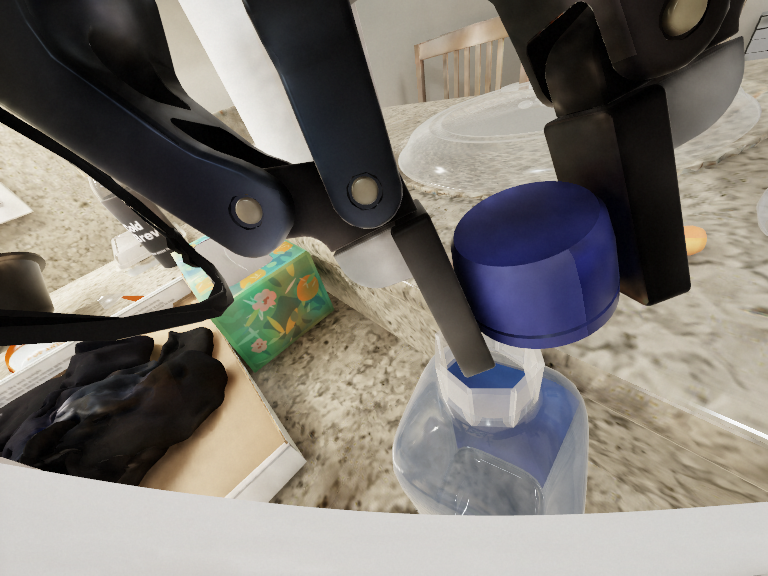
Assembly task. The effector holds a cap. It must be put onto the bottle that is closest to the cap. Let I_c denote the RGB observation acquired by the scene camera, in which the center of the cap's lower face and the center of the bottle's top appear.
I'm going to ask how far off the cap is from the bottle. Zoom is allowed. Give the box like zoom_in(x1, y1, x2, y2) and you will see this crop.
zoom_in(340, 150, 660, 470)
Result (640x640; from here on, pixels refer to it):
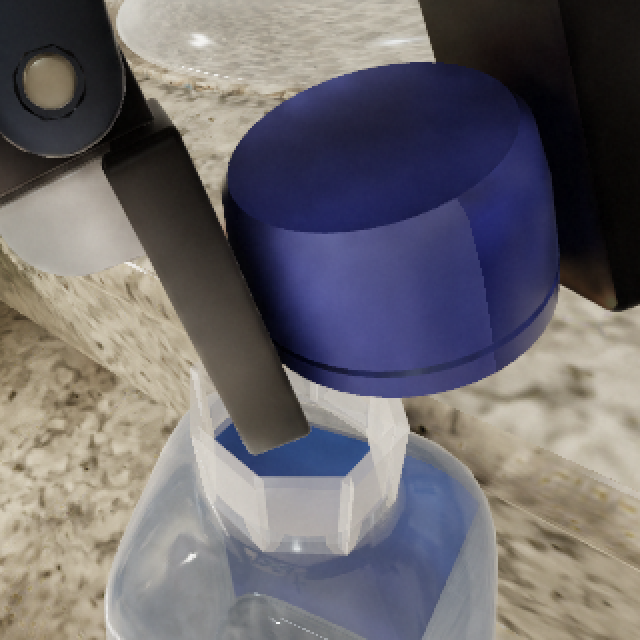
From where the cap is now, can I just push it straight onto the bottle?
No. Tilt the cap's top 11.3 deg right and 5.2 deg to the far side, pivoting on its leading end. Shift the cap 10 mm left and 11 mm to the near side. Then push it straight on.
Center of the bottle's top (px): (289, 394)
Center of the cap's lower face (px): (385, 285)
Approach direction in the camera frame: [0.25, 0.73, 0.64]
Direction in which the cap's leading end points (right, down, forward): [0.46, 0.66, 0.60]
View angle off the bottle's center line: 35.3 deg
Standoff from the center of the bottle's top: 9 mm
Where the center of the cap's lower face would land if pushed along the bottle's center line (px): (379, 335)
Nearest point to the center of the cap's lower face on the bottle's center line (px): (287, 348)
